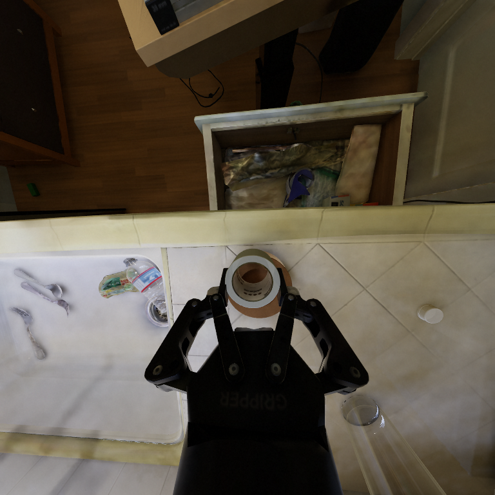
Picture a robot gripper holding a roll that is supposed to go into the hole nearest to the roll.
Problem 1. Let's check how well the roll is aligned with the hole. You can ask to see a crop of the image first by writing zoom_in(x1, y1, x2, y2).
zoom_in(190, 200, 320, 330)
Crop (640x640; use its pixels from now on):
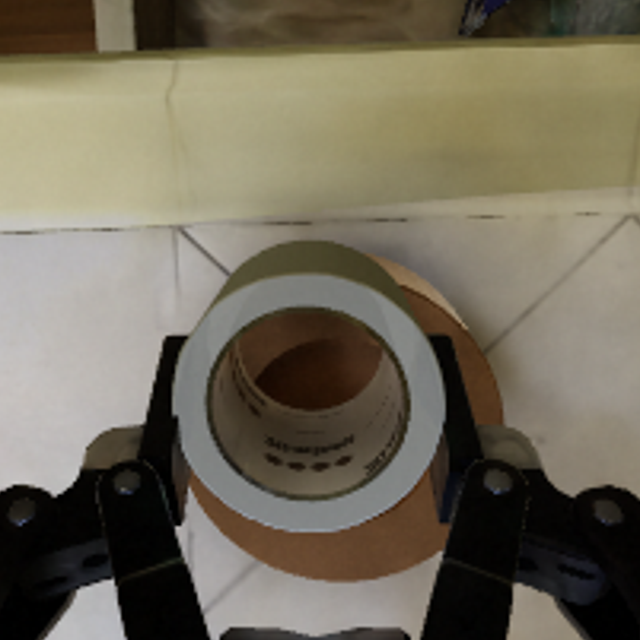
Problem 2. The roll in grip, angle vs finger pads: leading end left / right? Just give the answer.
right
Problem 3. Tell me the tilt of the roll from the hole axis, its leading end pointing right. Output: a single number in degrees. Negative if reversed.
-1
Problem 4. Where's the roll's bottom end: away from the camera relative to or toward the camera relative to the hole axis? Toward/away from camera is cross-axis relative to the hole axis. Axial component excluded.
toward
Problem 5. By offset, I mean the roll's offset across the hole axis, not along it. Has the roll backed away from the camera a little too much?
No
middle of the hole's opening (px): (337,433)
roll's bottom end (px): (310,341)
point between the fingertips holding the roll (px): (307,349)
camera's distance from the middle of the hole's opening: 21.9 cm
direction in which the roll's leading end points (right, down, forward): [0.05, -0.13, 0.99]
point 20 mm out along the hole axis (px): (338,464)
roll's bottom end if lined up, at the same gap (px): (338,451)
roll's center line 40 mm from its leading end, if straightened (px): (305,395)
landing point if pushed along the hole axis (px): (311,329)
